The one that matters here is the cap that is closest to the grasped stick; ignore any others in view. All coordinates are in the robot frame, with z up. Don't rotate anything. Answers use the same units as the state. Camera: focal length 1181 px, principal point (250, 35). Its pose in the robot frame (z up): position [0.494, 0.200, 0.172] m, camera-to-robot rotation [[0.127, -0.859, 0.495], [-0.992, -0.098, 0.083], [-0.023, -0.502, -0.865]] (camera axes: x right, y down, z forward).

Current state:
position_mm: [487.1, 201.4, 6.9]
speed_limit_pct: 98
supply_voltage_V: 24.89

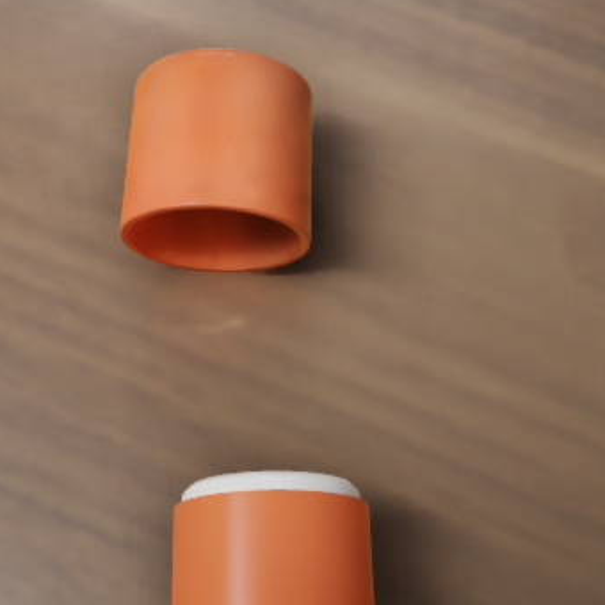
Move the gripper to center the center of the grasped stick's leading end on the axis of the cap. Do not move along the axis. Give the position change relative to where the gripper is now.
[-0.8, 9.1, -0.7]
